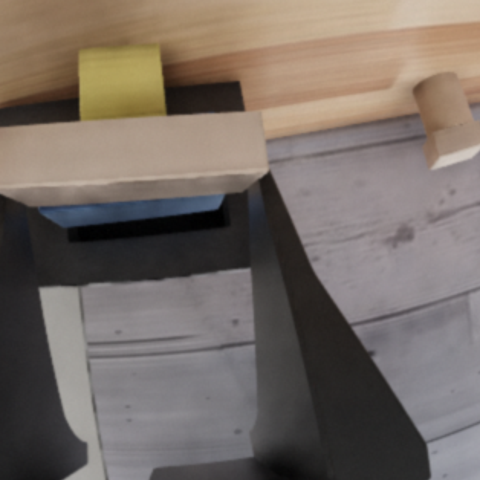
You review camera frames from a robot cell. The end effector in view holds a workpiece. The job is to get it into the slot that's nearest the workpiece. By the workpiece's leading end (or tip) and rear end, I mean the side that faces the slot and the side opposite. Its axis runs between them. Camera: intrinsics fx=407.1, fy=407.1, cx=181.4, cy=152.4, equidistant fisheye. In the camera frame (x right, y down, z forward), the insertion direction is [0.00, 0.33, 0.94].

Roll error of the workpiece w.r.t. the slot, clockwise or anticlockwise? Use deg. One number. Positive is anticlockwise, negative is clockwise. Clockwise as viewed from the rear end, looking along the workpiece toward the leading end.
-1.4
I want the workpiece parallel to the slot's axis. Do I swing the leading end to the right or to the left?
Right
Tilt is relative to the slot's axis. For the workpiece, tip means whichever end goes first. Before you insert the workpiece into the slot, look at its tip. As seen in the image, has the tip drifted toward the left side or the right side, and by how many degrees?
The left side, 3.4 degrees
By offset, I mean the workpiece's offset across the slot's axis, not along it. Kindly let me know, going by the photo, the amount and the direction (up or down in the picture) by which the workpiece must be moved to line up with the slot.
Down, 3.3 mm
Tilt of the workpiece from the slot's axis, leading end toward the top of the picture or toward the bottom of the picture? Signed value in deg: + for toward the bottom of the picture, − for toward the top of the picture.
-4.7
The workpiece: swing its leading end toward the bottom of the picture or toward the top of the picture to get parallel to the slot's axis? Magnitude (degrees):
4.7° down
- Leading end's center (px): (133, 176)
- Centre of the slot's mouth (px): (146, 215)
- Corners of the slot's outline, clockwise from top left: (66, 203), (225, 187), (231, 226), (68, 242)
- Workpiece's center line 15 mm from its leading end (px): (129, 163)
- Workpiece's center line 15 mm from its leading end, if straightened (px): (126, 158)
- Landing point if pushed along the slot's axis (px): (146, 206)
